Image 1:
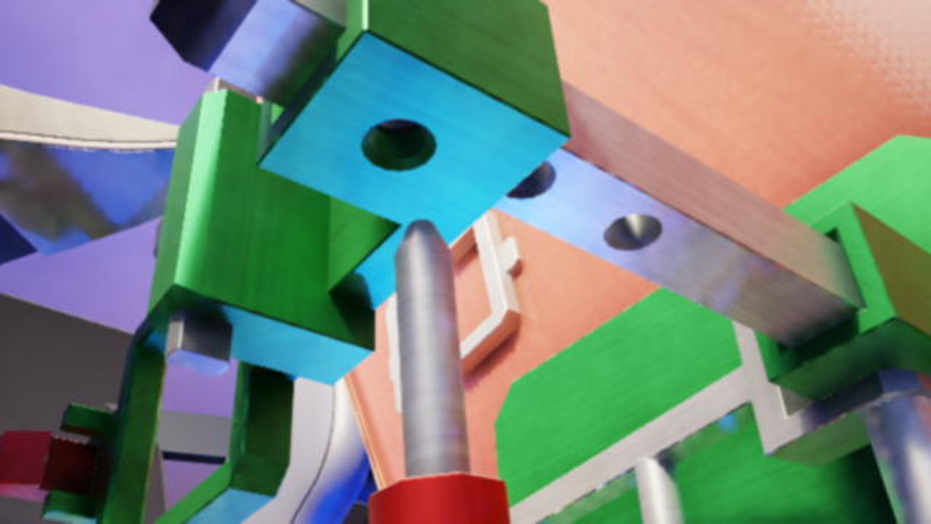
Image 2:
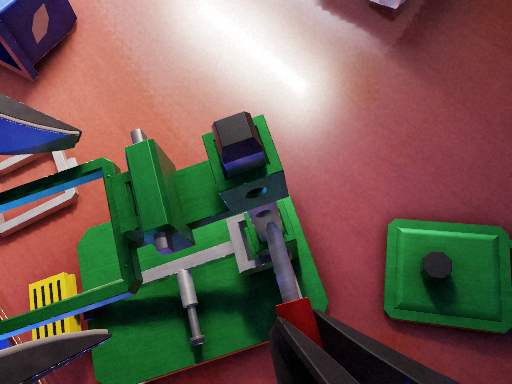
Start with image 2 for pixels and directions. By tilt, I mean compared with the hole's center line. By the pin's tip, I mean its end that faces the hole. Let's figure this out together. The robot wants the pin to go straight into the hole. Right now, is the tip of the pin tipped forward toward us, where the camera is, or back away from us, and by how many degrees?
Forward toward us, 4 degrees.

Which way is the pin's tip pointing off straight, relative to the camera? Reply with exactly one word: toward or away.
toward

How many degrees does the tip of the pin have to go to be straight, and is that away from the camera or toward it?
4°, away from the camera

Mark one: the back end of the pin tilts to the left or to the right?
left

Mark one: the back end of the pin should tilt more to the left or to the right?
right

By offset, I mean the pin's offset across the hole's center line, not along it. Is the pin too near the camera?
No

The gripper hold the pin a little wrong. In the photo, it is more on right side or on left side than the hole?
Right side

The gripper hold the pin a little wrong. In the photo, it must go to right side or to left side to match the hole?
Left side

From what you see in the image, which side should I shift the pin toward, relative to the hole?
The left
